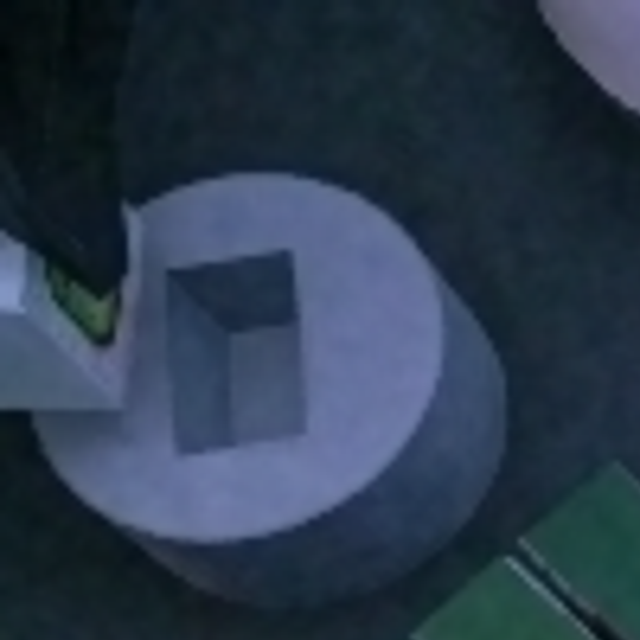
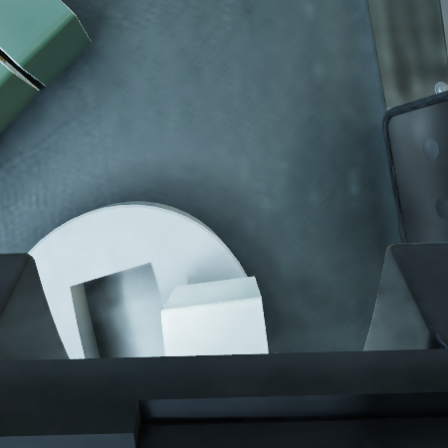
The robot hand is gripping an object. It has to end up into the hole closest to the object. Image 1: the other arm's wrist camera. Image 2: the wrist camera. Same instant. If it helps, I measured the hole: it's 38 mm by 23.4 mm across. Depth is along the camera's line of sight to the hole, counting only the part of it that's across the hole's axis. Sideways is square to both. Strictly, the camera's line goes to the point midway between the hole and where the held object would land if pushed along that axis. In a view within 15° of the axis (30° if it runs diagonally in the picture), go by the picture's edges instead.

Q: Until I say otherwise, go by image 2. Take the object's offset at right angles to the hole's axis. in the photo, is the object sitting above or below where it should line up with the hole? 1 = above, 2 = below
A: 2
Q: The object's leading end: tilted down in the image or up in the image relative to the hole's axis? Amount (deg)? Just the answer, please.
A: 1.9° down
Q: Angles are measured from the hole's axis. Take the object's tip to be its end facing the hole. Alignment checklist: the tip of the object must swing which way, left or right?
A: left
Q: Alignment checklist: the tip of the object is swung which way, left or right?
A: right
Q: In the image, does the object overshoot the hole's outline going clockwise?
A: Yes.
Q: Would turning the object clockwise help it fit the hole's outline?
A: No.
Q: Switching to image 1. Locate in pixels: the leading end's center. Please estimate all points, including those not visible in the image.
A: (72, 316)
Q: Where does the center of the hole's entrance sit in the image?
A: (234, 352)
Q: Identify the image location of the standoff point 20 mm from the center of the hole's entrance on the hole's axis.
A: (174, 292)
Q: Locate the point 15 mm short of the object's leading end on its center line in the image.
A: (29, 273)
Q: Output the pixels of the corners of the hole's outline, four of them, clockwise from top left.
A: (162, 271), (293, 248), (308, 434), (174, 458)
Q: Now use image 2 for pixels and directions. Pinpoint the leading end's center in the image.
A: (223, 354)
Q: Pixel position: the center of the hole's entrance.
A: (127, 345)
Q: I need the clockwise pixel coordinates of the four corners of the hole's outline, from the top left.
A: (68, 286), (152, 261), (188, 404), (102, 433)
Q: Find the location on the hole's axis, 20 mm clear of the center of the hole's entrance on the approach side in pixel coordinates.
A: (122, 367)
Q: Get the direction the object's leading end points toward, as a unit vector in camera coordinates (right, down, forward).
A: [0.01, 0.21, 0.98]
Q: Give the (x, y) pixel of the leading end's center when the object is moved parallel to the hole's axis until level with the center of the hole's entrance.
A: (221, 346)
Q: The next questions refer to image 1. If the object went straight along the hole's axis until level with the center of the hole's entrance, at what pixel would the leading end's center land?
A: (96, 337)
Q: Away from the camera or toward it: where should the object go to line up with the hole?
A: Toward it
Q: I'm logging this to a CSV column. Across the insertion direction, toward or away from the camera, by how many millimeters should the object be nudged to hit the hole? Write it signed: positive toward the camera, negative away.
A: 20.2
